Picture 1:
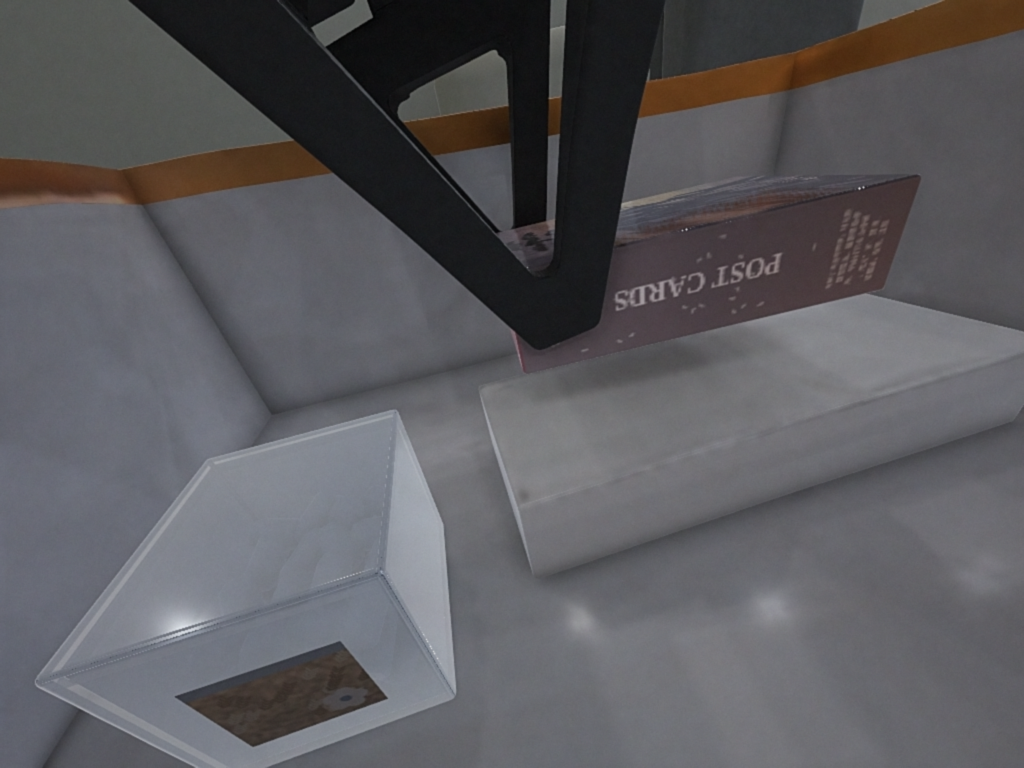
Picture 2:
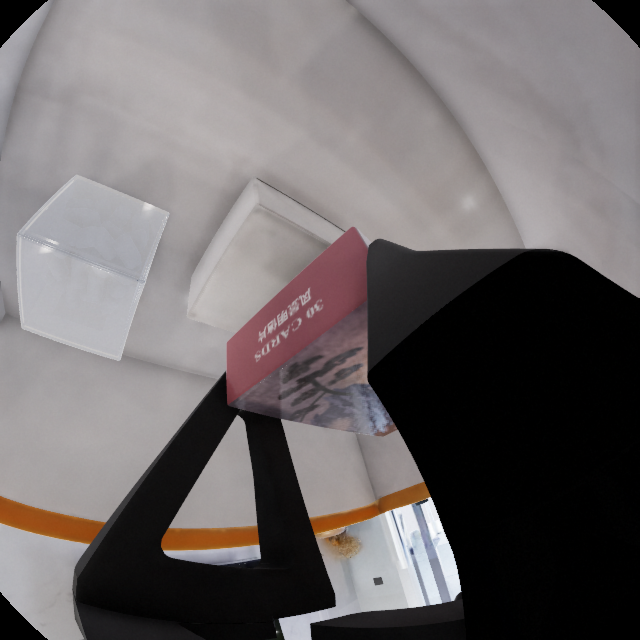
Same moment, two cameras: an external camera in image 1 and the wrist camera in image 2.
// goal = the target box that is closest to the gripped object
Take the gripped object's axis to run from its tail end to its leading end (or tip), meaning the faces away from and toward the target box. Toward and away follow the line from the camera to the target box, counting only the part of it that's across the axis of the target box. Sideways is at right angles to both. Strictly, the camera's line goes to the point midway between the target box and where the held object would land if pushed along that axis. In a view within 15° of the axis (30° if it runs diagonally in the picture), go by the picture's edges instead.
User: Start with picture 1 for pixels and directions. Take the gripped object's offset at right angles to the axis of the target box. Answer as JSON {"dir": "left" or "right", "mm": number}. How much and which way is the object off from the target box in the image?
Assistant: {"dir": "left", "mm": 22.5}
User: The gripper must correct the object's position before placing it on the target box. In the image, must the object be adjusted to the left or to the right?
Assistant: To the right
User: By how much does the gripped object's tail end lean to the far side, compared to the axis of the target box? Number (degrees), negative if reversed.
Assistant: -1.4
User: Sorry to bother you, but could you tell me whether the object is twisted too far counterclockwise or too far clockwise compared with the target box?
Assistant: Clockwise
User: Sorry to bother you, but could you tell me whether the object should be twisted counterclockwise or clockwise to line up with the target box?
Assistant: Counterclockwise
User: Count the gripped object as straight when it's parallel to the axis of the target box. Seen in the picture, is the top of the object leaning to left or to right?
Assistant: left
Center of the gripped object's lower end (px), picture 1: (650, 299)
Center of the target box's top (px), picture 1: (731, 364)
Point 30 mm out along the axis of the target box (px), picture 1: (747, 261)
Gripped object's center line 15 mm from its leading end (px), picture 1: (650, 245)
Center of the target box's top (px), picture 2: (360, 328)
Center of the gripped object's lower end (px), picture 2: (364, 340)
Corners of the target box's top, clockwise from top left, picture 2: (258, 201), (465, 333), (400, 380), (184, 319)
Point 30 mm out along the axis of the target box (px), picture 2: (382, 382)
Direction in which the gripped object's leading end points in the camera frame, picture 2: [-0.20, -0.73, 0.65]
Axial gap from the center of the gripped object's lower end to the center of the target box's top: 21.7 mm
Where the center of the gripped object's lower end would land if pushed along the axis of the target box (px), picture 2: (347, 299)
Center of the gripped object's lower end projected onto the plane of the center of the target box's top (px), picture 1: (648, 365)
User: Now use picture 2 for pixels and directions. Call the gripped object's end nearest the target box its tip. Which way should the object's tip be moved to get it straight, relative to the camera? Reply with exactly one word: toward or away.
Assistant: toward
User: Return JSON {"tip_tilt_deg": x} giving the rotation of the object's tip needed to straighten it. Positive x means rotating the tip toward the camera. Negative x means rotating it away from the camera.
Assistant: {"tip_tilt_deg": 1.8}
